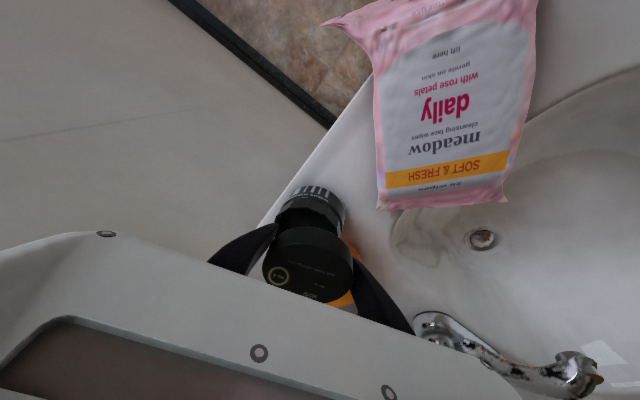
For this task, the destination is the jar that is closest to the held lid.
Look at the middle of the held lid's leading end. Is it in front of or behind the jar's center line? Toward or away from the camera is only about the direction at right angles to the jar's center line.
behind
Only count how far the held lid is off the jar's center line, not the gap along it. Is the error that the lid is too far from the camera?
Yes
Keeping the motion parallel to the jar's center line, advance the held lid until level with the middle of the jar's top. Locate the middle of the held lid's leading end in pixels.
(315, 242)
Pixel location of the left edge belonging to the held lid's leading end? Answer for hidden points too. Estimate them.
(269, 247)
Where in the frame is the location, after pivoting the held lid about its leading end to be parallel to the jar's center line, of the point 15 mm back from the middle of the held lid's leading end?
(305, 272)
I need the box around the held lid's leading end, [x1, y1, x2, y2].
[269, 225, 352, 285]
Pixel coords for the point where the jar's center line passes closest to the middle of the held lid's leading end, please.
(298, 252)
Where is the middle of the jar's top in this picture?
(304, 236)
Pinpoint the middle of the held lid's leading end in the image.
(310, 258)
